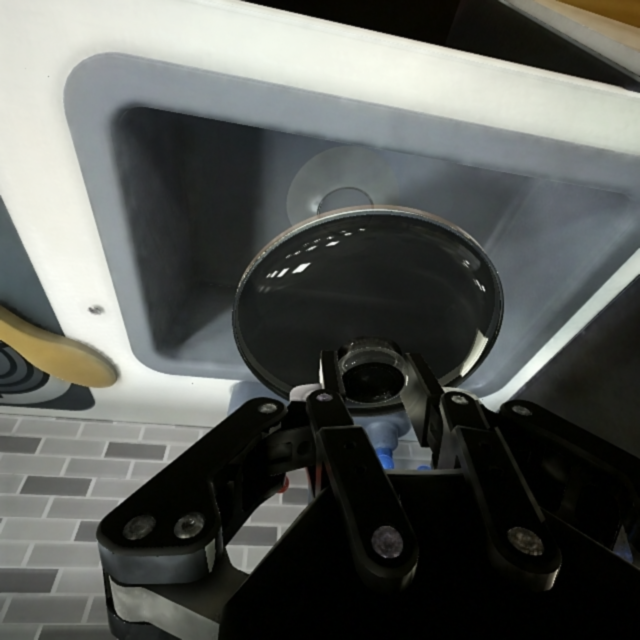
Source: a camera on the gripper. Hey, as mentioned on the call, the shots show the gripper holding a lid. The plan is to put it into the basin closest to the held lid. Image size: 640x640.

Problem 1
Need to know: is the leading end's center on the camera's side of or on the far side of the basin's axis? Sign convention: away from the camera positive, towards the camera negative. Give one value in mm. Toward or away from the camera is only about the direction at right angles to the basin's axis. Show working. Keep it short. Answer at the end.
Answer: Leading end at (364, 325), basin at (359, 295)
Gap along the axis ≈ 27.1 mm
Pushed straight in, it lands at (359, 287)
Its miss has a component of 8.5 px towards the camera
Scale that way ≈ 1.35 px/mm
Offset = 8.5 / 1.35 = 6.3 mm
Answer: -6.3
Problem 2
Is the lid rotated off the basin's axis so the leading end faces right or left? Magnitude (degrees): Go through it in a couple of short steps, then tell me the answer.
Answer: Leading end at (364, 325)
30 mm back along its center line: (370, 373)
If it were straight, that would be at (371, 377)
The difference has a component of 0.1 px left
At about 2.36 px/mm, that's 0.1 / 2.36 = 0.0 mm
Its back end leans asin(0.0 / 30) = 0° that way
Answer: 0 deg
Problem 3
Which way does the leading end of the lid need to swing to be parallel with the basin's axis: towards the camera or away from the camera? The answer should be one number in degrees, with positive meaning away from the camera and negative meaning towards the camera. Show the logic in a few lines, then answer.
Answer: If it were straight, the lid would be seen about 49° from end-on
It's seen about 44° from end-on
Its back end leans 49 - 44 = 5° towards the camera, so its leading end points away from the camera
Answer: -5
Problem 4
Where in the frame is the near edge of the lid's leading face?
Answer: (349, 206)
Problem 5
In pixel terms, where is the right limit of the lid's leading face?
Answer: (498, 309)
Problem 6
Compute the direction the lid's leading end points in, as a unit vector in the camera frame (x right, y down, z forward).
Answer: [0.00, -0.68, 0.74]
